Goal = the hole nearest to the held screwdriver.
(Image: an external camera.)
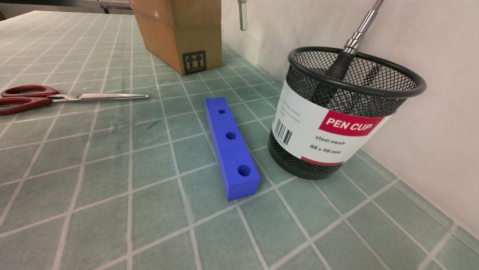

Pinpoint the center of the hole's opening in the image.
(231, 135)

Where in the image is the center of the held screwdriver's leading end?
(243, 30)

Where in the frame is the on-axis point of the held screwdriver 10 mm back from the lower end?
(242, 8)

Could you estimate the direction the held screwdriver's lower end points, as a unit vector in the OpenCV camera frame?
[0.07, 0.79, 0.61]

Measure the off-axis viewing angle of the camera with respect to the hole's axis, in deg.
46

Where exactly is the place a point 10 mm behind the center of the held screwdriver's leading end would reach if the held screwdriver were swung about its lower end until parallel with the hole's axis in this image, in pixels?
(245, 9)

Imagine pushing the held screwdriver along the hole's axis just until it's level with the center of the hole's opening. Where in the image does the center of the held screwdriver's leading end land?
(234, 133)

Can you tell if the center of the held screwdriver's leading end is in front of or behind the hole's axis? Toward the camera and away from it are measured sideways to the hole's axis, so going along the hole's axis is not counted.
behind

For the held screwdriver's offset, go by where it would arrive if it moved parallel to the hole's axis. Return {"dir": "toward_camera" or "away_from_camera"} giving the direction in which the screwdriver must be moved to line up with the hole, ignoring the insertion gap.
{"dir": "toward_camera"}
